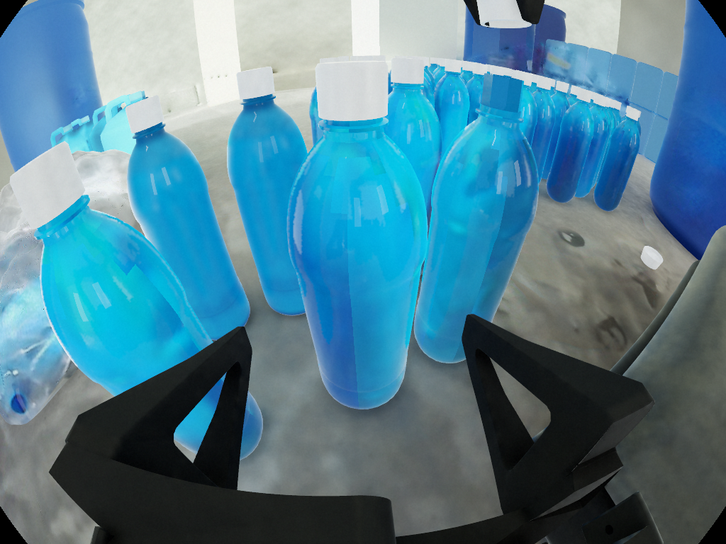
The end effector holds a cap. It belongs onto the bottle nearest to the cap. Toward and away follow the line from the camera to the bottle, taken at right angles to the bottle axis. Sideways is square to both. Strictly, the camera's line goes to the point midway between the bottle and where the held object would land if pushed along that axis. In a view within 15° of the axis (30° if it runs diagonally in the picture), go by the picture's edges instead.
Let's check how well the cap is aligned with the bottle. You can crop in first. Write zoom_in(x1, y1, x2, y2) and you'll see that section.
zoom_in(450, 0, 580, 130)
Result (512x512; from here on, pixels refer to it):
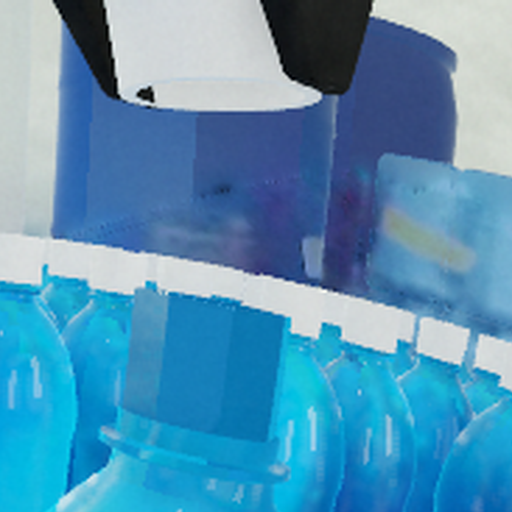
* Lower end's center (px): [220, 95]
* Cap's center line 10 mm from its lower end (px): [211, 35]
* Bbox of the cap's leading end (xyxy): [119, 76, 321, 111]
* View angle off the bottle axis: 88 degrees
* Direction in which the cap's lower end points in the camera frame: [0.16, 0.81, 0.57]
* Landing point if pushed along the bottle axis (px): [203, 299]
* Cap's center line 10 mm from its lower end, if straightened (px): [223, 36]
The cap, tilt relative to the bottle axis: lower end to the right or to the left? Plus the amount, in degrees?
Right, 10 degrees
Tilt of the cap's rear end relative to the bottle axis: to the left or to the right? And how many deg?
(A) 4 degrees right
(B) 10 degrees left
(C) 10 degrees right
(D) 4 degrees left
B
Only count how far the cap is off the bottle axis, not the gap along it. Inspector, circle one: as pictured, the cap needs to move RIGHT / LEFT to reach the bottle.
Right
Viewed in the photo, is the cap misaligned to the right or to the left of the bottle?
Left
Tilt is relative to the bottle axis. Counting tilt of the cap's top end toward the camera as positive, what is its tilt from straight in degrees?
-3°
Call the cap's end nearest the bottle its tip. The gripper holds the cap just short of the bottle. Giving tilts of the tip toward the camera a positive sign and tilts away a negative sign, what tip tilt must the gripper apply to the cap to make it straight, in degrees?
-3°
